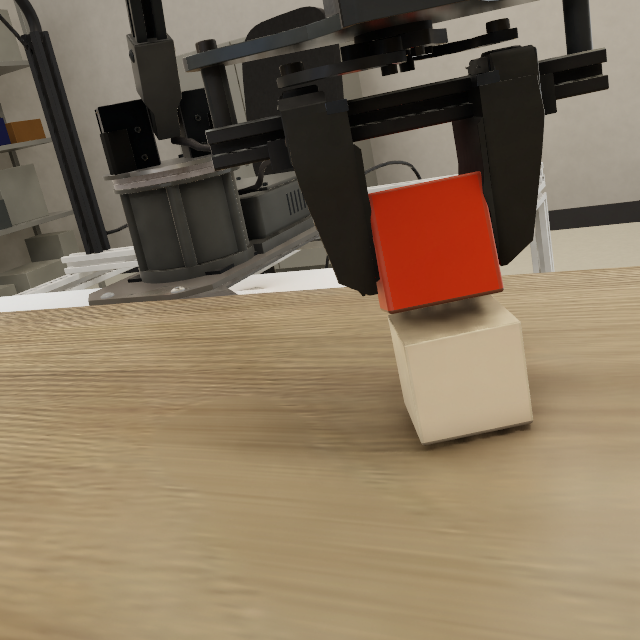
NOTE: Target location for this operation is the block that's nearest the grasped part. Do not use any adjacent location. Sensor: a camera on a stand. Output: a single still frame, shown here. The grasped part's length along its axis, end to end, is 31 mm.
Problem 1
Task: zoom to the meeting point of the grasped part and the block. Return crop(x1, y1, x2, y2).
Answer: crop(310, 150, 540, 380)
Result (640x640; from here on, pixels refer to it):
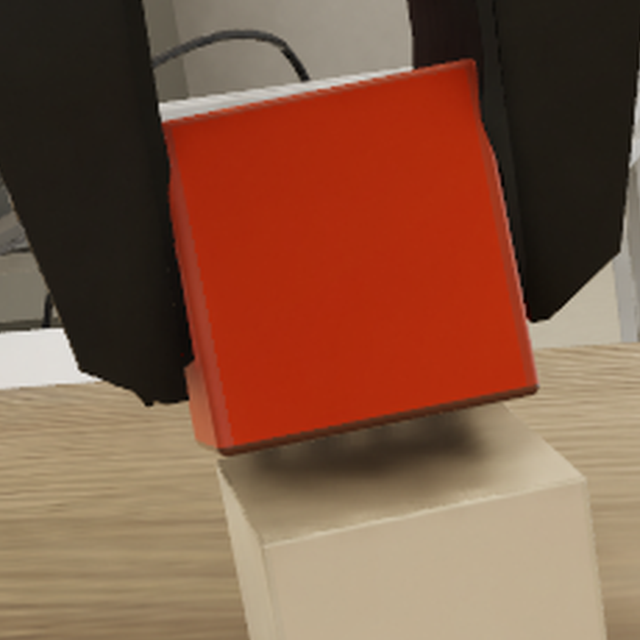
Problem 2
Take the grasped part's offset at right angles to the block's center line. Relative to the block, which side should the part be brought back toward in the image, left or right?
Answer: Right
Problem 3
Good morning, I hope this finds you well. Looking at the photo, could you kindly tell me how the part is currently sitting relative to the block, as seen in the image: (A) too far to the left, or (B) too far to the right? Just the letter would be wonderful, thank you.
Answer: A
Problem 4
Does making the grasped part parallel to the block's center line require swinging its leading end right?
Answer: No
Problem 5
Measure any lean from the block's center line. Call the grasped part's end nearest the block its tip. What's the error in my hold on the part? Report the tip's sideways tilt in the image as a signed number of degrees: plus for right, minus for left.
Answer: 2°
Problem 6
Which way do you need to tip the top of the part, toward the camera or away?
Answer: toward
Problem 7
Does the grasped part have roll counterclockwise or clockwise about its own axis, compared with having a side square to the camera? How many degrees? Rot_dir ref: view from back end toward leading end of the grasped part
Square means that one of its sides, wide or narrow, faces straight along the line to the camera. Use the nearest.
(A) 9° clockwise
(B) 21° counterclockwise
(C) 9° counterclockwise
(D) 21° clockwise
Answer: C
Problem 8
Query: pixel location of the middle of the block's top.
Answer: [388, 465]
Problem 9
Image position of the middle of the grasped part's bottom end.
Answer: [357, 423]
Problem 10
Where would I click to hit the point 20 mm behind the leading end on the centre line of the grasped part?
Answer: [318, 219]
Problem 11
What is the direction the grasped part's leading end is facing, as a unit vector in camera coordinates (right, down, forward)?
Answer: [0.20, 0.98, 0.04]
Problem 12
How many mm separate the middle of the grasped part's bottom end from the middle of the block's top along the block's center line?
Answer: 4.8 mm
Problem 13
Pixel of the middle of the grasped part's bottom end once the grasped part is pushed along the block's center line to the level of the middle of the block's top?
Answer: [365, 469]
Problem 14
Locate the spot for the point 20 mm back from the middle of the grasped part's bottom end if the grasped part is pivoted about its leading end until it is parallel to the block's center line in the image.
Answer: [326, 221]
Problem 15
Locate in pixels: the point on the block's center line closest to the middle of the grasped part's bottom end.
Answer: [380, 419]
